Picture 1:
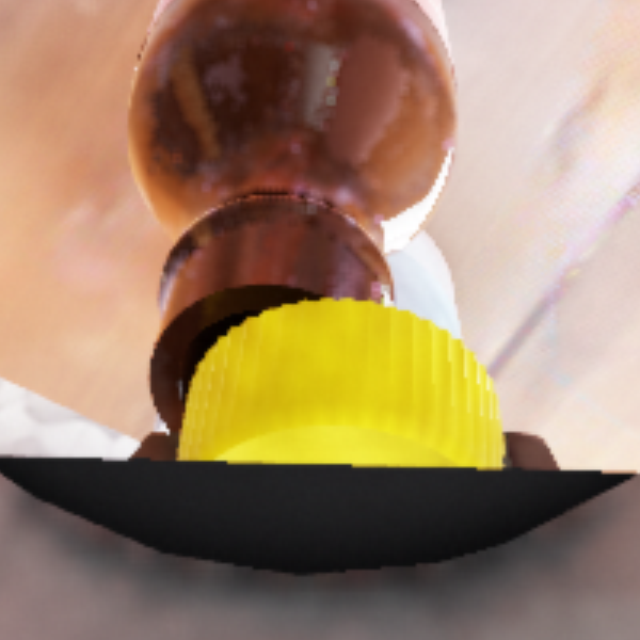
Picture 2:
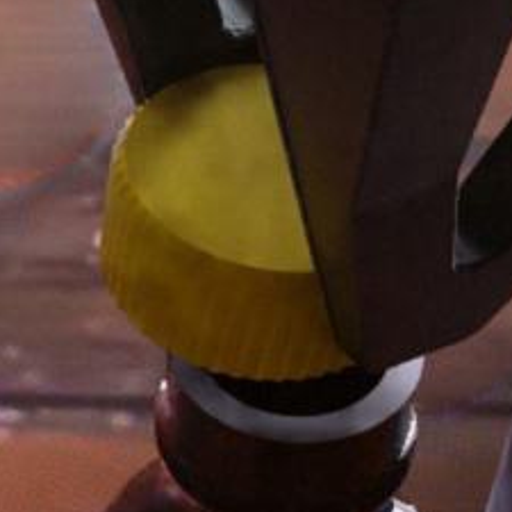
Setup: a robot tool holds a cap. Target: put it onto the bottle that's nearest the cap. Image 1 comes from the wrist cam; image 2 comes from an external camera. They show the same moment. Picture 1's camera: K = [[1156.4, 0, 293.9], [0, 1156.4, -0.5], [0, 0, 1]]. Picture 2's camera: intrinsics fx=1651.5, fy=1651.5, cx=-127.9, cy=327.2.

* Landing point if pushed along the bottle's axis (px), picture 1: (343, 385)
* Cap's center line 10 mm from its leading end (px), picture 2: (270, 192)
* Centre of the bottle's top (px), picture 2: (292, 341)
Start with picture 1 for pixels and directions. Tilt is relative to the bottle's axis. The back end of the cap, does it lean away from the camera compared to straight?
Yes
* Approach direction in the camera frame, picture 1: [0.04, -0.38, 0.92]
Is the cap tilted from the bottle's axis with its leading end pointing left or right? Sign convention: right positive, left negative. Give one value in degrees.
+1
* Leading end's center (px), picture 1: (342, 415)
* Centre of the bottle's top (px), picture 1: (269, 384)
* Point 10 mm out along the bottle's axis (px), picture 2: (300, 275)
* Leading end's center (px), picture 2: (253, 263)
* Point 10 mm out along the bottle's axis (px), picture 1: (263, 456)
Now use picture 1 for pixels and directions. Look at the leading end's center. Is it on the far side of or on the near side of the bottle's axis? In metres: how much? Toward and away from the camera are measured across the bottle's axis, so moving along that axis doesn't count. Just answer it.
Near side, 0.0004 m
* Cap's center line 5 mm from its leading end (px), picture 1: (341, 456)
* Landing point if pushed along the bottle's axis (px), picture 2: (251, 291)
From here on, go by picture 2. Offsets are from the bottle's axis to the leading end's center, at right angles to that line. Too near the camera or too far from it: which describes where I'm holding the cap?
Too far from it.
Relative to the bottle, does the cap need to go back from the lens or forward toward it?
Forward toward the lens, 6.1 mm.
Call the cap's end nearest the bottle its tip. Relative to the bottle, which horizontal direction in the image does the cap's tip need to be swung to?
Right
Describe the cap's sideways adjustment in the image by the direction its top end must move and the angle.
Left, 5°
